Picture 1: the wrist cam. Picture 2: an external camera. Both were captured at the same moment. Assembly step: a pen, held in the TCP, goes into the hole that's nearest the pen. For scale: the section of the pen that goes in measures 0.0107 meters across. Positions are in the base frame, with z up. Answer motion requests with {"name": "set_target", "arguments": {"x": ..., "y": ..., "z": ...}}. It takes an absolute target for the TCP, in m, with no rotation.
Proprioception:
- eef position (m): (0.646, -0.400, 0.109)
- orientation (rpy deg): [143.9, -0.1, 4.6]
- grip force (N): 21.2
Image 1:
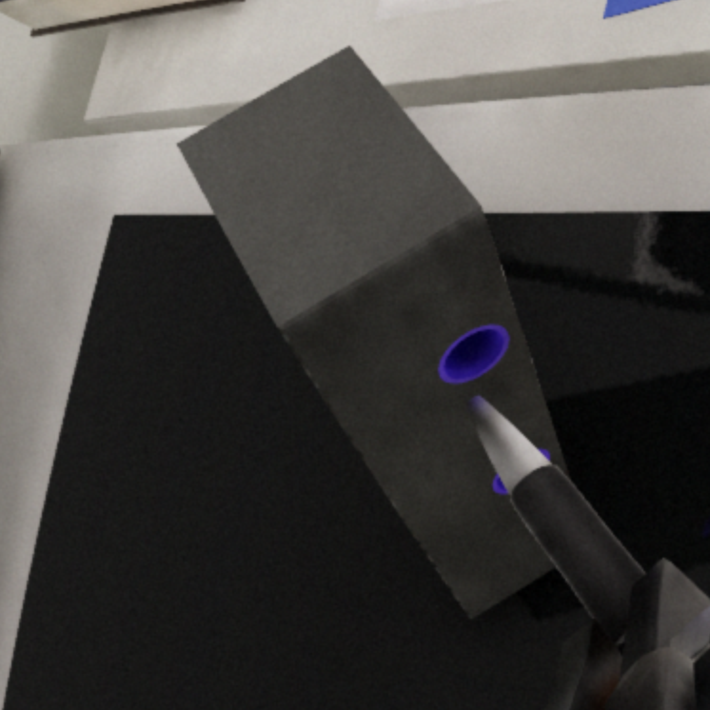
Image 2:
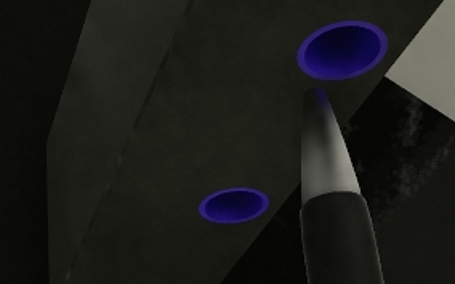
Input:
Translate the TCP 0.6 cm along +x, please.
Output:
{"name": "set_target", "arguments": {"x": 0.652, "y": -0.400, "z": 0.109}}
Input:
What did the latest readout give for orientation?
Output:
[143.9, -0.1, 4.6]
